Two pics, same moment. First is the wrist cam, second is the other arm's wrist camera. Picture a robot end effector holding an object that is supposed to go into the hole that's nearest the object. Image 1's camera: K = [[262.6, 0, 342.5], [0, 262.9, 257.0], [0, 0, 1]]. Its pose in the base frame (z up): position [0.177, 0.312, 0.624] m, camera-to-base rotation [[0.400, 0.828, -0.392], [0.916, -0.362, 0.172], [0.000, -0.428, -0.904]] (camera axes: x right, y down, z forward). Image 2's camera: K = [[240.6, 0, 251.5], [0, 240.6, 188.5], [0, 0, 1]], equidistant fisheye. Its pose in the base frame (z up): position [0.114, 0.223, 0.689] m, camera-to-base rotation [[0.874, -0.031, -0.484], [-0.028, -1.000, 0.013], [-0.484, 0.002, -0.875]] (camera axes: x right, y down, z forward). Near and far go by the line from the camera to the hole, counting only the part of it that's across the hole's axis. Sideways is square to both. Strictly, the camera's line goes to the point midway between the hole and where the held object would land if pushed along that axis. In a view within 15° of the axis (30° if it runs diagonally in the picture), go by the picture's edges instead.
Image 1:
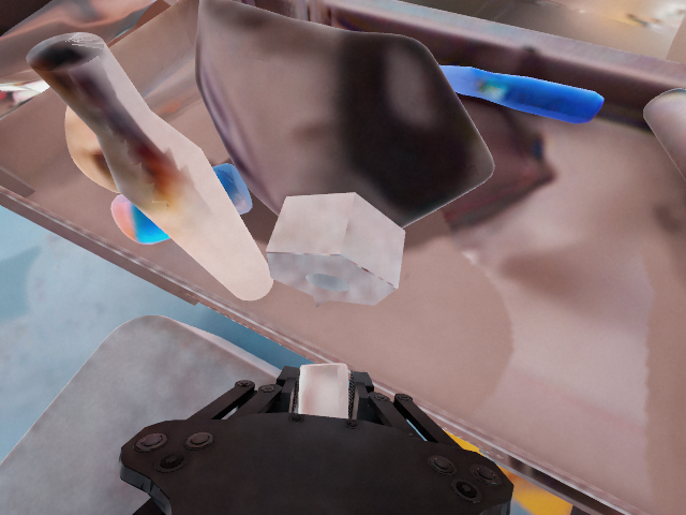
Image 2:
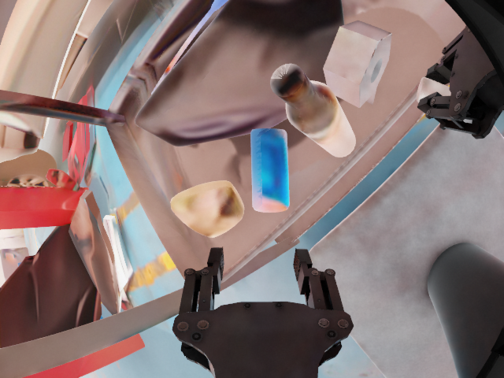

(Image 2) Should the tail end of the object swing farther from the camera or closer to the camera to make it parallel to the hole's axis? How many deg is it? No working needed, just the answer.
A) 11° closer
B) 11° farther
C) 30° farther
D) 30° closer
A
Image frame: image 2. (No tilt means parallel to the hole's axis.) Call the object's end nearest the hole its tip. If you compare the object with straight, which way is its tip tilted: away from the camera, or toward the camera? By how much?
Toward the camera, 11 degrees
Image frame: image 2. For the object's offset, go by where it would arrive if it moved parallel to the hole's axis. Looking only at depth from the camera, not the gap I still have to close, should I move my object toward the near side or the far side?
Toward the near side.
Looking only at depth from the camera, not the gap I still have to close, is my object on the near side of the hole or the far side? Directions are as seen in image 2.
It's on the far side.
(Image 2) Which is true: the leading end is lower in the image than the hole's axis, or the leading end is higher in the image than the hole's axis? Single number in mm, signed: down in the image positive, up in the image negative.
-3.7
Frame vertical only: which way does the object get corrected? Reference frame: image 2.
Toward the bottom
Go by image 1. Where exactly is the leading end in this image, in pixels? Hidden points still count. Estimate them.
[323, 364]
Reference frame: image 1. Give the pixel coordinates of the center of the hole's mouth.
[327, 282]
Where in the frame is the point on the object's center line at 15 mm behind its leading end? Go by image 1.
[323, 397]
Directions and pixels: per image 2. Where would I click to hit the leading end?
[419, 89]
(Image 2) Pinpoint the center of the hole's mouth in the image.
[376, 70]
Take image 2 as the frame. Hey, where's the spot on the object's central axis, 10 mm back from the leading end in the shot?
[430, 93]
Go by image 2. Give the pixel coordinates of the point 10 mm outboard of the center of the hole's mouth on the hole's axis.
[386, 75]
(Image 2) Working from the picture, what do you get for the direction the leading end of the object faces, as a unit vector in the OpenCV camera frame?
[-0.87, -0.34, 0.36]
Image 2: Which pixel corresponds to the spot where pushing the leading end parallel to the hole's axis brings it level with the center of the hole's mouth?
[380, 67]
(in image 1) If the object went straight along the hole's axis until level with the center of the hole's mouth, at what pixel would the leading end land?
[340, 289]
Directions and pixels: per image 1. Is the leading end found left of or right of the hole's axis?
Right
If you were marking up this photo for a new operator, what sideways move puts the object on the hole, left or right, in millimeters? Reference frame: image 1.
Left, 7.8 mm
